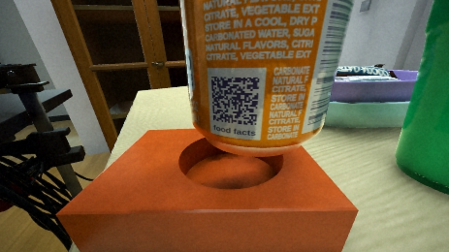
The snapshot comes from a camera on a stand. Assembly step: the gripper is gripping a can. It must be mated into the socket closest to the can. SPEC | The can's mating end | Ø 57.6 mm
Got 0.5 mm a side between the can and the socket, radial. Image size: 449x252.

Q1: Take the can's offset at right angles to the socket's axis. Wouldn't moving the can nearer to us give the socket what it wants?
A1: No
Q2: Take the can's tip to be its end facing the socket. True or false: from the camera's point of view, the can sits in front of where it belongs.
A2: True
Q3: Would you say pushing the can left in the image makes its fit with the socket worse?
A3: No
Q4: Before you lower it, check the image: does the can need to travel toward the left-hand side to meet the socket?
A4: Yes
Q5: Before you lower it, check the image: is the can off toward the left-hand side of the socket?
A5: No
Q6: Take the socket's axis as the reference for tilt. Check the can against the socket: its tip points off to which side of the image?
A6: Left
